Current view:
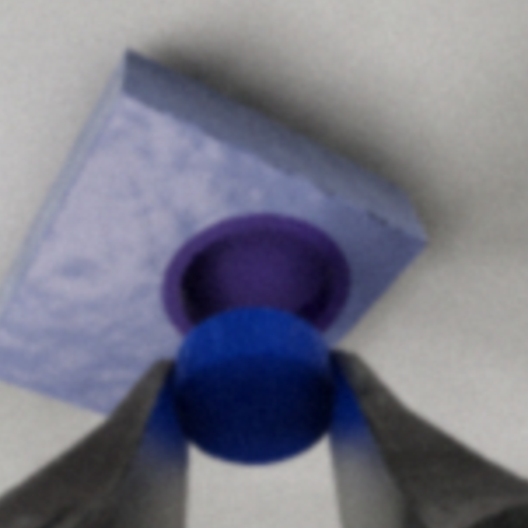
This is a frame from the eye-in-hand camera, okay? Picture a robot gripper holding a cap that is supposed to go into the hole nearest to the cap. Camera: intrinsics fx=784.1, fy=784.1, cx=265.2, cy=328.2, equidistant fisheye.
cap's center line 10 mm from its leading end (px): (255, 405)
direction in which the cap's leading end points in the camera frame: [-0.03, -0.63, 0.77]
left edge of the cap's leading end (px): (175, 376)
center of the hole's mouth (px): (256, 291)
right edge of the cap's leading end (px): (333, 362)
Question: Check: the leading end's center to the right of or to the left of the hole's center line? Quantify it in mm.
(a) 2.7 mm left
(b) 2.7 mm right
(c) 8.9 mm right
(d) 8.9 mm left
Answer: a
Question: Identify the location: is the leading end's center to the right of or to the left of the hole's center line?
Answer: left
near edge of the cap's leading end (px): (245, 306)
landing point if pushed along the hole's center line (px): (244, 293)
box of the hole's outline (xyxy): [179, 228, 333, 347]
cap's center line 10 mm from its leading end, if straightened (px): (258, 408)
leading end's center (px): (253, 369)
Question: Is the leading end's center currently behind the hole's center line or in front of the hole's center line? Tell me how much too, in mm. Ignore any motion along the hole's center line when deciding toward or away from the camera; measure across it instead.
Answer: behind, 0.1 mm
